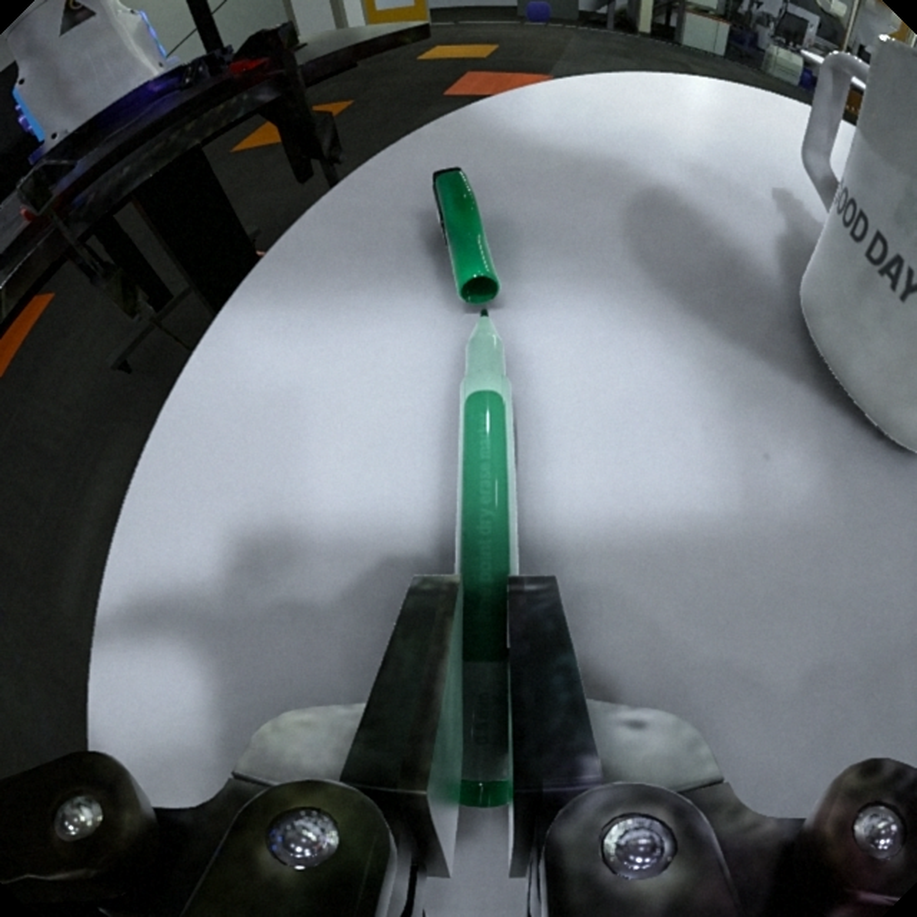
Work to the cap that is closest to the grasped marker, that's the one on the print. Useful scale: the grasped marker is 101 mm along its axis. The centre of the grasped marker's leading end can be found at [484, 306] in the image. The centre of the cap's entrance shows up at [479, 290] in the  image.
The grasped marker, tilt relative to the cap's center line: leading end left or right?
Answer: Right
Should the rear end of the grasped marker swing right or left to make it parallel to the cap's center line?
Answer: Right
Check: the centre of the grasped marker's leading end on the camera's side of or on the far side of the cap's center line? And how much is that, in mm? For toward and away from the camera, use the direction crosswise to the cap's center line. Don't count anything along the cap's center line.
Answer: Far side, 3.0 mm
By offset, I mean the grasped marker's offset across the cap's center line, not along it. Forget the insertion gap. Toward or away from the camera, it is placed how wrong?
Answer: Too far away from the camera
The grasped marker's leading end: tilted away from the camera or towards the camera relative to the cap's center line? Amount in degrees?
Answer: Away, 8.0°
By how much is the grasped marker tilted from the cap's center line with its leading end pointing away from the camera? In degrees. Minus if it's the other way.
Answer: 8.0
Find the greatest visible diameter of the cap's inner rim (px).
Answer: 37 px
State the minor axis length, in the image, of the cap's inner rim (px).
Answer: 26 px
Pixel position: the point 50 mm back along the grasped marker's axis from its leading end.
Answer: [486, 498]
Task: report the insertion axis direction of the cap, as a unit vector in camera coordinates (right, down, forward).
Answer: [-0.16, -0.90, 0.40]
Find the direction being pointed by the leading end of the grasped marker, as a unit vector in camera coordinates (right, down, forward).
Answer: [0.02, -0.87, 0.49]
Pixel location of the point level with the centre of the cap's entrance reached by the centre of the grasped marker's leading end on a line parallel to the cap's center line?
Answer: [481, 298]
